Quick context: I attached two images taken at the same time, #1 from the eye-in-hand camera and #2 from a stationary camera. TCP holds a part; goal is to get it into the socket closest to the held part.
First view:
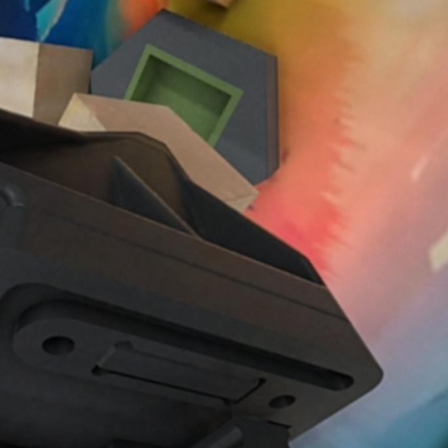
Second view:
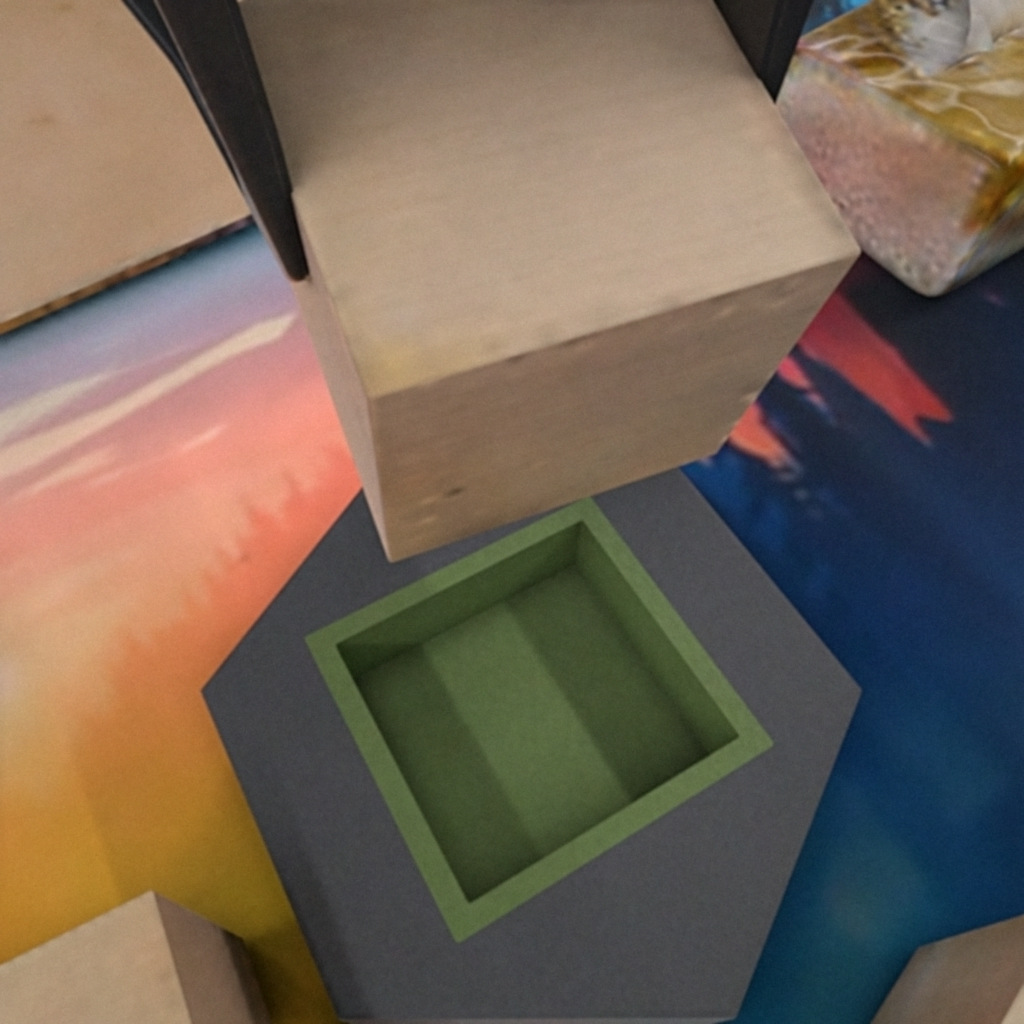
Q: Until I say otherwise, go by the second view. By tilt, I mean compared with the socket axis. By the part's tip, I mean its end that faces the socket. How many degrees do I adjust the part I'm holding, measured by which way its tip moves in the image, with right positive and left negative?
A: 5°
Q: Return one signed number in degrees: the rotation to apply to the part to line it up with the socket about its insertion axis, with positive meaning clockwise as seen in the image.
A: -9
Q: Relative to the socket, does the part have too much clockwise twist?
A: Yes.
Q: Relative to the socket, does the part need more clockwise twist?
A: No.
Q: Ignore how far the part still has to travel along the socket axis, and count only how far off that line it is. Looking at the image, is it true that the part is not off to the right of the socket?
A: Yes
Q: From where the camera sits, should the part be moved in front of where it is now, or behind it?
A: in front
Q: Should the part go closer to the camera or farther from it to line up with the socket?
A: Closer
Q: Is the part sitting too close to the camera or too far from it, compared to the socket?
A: Too far
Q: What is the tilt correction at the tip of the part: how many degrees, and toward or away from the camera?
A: 11° toward the camera
